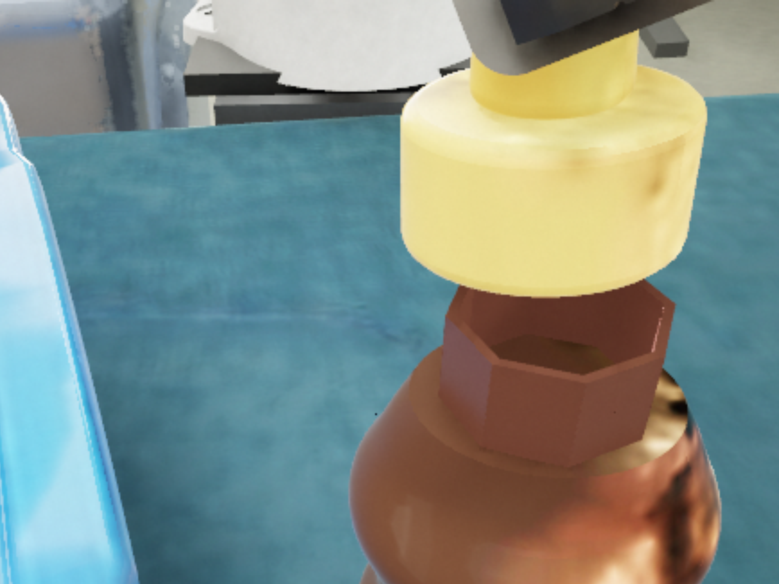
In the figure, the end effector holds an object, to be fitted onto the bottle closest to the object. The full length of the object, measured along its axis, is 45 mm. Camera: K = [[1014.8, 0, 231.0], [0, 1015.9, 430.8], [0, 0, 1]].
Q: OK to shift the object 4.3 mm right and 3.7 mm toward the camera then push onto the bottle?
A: No. Swing the object's rear end 4° right and 7° toward the camera, pivoting on its leading end. Then make that move, and push it straight on.
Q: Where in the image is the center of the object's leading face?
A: (538, 237)
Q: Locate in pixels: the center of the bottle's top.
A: (561, 309)
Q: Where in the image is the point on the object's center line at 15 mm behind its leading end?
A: (547, 124)
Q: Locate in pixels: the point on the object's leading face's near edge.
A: (524, 301)
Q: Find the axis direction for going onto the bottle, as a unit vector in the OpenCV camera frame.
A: [0.08, 0.73, 0.68]
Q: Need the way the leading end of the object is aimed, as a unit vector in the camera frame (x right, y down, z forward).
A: [0.10, 0.81, 0.58]
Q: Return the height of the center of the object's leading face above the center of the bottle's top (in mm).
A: 8.3
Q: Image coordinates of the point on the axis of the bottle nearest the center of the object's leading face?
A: (570, 256)
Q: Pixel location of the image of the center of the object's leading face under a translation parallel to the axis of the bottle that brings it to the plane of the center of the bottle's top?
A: (530, 289)
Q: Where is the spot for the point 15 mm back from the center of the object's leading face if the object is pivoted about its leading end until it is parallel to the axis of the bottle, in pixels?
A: (554, 130)
